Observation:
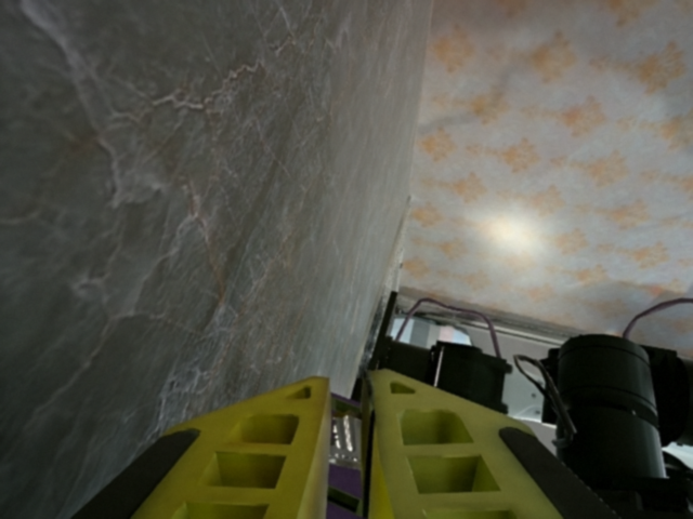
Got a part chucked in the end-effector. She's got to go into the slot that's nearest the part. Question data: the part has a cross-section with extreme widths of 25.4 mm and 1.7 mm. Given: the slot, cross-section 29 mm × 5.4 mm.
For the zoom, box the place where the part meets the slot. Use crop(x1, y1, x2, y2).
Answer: crop(280, 339, 460, 519)
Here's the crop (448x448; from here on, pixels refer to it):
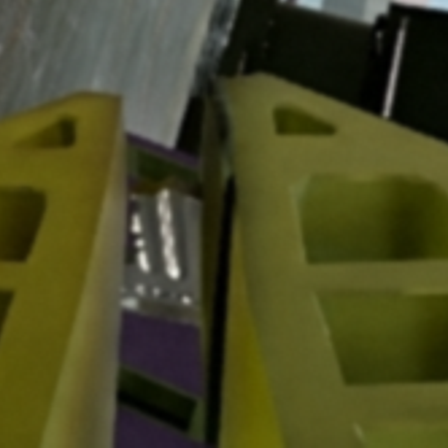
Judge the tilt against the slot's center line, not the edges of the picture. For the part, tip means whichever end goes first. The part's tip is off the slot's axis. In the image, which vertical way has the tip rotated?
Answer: Up
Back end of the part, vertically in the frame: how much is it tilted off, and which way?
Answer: 4°, down
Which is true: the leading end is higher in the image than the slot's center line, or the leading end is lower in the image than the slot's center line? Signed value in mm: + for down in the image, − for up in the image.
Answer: +6.4
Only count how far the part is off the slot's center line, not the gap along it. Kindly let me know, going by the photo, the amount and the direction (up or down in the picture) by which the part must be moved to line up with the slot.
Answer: Up, 6.4 mm
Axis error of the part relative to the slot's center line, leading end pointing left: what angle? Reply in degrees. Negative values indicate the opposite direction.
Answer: -1
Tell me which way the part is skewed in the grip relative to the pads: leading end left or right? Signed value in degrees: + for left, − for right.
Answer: -2
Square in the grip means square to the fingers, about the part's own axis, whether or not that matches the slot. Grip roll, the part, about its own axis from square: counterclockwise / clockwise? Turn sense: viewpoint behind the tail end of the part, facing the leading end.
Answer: clockwise
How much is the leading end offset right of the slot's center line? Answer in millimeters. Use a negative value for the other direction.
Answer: +11.6
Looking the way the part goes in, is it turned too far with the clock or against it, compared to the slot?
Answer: Against it
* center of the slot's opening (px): (119, 383)
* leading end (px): (180, 315)
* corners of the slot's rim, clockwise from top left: (54, 337), (197, 401), (187, 433), (41, 366)
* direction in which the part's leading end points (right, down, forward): [0.03, 0.64, 0.77]
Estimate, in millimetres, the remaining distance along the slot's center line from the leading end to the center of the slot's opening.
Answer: Unclear from nearly end-on: probably 46 to 68 mm. A side view would help.
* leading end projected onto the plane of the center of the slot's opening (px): (182, 423)
